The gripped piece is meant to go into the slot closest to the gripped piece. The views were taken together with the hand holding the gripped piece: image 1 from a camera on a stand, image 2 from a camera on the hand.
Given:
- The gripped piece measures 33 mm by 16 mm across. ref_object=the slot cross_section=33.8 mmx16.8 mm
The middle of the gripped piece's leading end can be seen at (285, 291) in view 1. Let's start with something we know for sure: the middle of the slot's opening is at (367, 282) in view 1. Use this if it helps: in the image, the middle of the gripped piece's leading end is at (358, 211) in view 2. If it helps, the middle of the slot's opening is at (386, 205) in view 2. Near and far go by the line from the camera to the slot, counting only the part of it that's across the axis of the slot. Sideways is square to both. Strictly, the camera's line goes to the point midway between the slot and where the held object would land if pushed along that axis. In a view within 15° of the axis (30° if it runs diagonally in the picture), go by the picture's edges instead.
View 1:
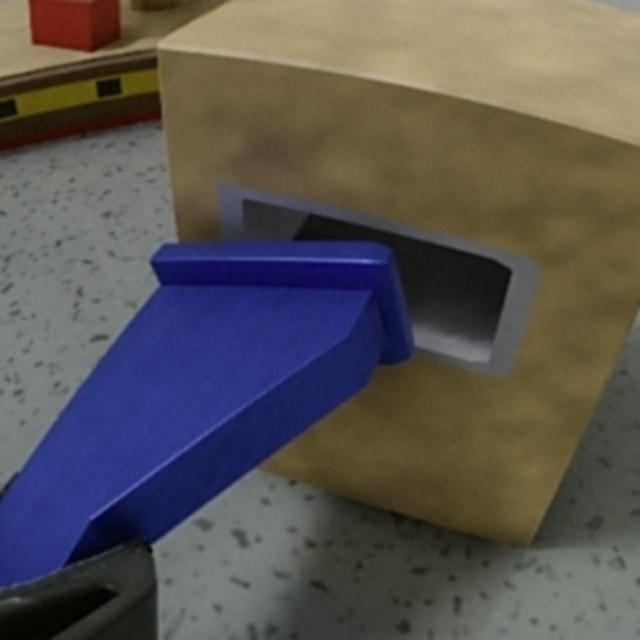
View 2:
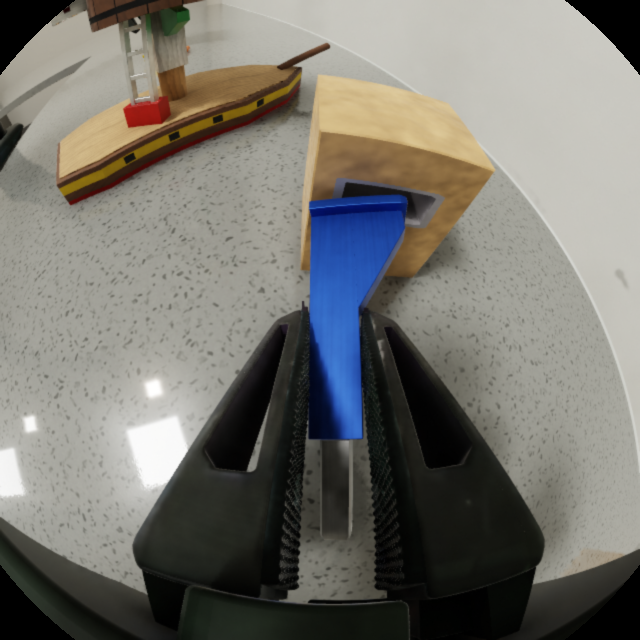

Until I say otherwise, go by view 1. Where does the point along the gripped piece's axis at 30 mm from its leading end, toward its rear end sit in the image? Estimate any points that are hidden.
(169, 477)
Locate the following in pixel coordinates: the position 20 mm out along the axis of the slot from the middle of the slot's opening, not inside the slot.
(306, 397)
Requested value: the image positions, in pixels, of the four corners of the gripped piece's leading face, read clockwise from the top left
(163, 242), (395, 240), (419, 346), (204, 332)
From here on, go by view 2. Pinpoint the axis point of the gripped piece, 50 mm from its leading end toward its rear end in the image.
(370, 350)
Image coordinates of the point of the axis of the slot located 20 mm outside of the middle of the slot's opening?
(395, 249)
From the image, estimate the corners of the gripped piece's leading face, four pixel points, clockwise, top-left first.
(308, 200), (406, 193), (402, 223), (316, 229)
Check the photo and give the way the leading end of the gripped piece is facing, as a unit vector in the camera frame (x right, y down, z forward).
[0.00, -0.94, 0.35]
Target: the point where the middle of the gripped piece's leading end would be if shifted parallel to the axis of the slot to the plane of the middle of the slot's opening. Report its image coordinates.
(358, 207)
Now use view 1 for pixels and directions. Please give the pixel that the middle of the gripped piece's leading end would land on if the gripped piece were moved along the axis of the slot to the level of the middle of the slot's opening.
(293, 280)
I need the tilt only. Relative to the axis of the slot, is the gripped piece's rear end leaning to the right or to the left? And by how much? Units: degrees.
0°
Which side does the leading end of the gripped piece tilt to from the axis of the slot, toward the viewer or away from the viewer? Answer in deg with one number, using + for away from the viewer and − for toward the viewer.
-1
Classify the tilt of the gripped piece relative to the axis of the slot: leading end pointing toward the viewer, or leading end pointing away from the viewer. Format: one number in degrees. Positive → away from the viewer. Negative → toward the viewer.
-1
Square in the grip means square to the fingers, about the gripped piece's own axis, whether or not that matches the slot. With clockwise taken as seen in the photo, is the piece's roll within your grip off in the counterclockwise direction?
Yes
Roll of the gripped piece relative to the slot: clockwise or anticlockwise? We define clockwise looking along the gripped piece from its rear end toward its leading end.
anticlockwise
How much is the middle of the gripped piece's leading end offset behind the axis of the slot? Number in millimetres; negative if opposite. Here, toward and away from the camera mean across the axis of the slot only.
6.4
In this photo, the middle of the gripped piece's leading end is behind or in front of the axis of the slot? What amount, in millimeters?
behind, 6.4 mm
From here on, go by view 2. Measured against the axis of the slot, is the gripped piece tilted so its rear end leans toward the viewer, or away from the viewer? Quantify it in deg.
away, 1°
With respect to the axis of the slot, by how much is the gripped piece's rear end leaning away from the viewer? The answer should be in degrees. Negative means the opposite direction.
1
